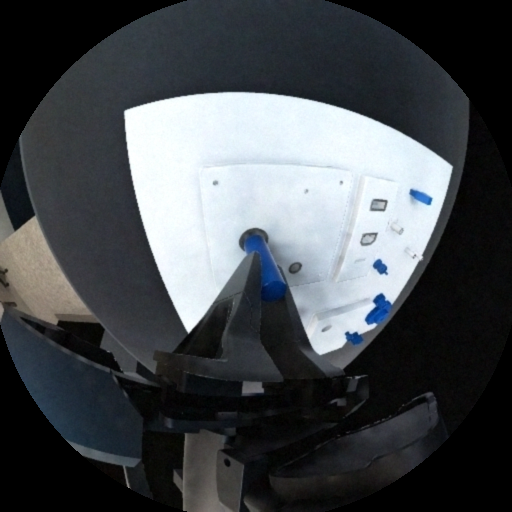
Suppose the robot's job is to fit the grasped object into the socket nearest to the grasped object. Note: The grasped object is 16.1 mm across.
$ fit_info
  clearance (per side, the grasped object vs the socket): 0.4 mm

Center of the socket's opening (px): (253, 241)
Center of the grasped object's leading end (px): (254, 243)
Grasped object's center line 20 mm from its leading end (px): (260, 259)
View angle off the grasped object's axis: 34°
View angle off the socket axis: 33°
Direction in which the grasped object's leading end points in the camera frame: [-0.20, -0.57, 0.79]
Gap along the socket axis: 0.7 mm
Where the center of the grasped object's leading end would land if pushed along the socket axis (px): (254, 243)
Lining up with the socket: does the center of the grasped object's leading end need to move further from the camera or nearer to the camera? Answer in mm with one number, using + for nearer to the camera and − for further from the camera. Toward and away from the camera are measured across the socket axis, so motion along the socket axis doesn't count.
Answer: +1.9
